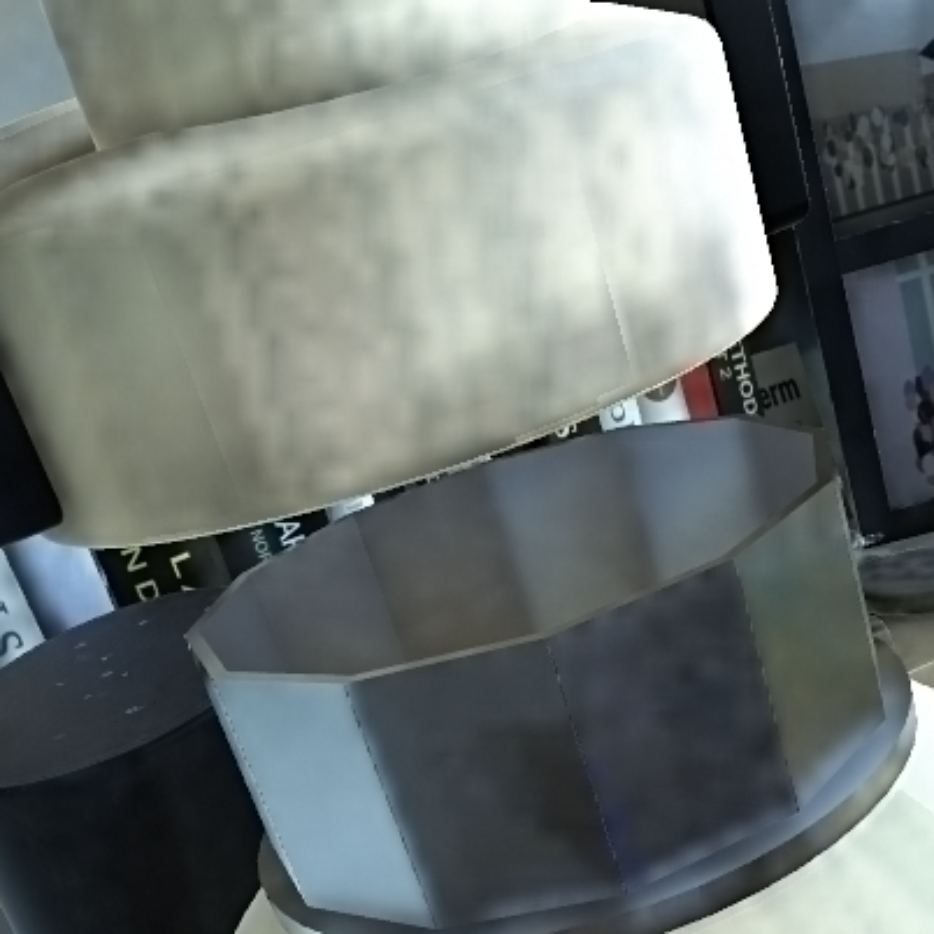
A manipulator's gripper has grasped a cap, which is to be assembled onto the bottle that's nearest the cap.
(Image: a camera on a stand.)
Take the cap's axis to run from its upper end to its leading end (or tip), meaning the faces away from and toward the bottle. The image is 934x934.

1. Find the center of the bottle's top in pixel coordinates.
[508, 532]

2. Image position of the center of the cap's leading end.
[408, 404]

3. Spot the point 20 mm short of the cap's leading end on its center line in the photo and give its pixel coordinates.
[334, 184]

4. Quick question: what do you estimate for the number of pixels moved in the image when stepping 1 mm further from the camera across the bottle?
2.9

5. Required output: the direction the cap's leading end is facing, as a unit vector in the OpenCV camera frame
[0.28, 0.88, 0.39]

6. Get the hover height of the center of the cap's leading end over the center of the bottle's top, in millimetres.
14 mm

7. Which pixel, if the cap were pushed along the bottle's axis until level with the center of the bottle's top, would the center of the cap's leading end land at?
[454, 540]

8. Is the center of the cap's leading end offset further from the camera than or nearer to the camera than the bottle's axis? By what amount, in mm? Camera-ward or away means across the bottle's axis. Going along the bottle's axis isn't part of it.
further, 3 mm

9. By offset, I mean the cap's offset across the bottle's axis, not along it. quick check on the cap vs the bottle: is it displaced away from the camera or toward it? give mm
away from the camera, 3 mm

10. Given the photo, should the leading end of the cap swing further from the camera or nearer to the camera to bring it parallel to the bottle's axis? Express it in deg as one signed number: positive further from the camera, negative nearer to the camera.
1

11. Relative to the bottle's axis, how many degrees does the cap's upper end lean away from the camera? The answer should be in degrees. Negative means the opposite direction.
1

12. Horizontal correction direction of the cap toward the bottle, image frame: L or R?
R

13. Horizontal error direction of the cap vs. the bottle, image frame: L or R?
L

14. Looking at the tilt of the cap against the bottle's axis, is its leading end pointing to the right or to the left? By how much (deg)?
0 degrees
